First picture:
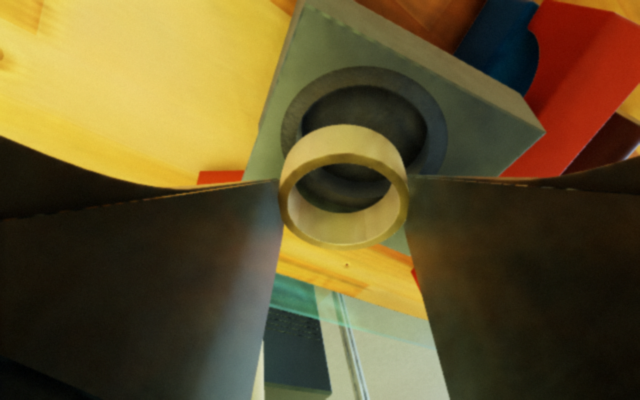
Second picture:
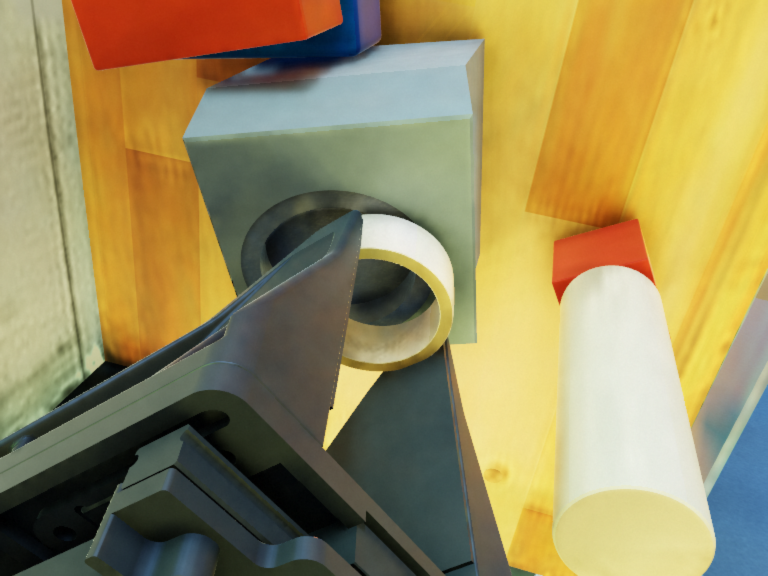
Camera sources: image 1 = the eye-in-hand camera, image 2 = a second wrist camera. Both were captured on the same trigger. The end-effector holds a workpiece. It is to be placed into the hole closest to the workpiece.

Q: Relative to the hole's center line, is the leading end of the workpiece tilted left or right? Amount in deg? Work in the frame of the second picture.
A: 4° right
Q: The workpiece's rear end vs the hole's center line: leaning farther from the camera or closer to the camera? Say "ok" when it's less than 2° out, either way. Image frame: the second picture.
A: closer
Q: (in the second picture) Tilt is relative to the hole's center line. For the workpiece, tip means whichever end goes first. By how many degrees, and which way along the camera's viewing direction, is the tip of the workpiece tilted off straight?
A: 5° away from the camera
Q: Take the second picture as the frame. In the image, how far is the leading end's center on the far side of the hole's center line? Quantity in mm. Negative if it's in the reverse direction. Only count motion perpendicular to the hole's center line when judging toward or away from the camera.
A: -1.5
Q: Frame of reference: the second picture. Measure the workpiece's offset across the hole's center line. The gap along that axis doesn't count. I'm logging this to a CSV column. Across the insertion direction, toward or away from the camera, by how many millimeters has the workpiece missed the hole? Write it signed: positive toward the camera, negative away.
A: 1.5
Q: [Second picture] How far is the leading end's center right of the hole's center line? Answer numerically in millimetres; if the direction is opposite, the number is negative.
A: +10.8
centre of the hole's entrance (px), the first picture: (360,149)
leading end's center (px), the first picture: (342,177)
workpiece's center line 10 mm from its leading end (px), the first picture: (342,197)
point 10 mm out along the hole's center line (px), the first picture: (358,168)
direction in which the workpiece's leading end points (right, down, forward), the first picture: [0.05, -0.67, 0.74]
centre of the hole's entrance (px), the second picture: (338,271)
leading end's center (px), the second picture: (378,278)
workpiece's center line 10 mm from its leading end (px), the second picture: (374,301)
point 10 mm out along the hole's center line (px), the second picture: (335,296)
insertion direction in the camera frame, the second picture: [0.03, -0.67, 0.74]
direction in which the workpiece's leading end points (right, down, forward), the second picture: [0.08, -0.60, 0.79]
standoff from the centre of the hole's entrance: 3.0 mm
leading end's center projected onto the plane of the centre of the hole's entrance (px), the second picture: (378,270)
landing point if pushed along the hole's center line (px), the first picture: (343,172)
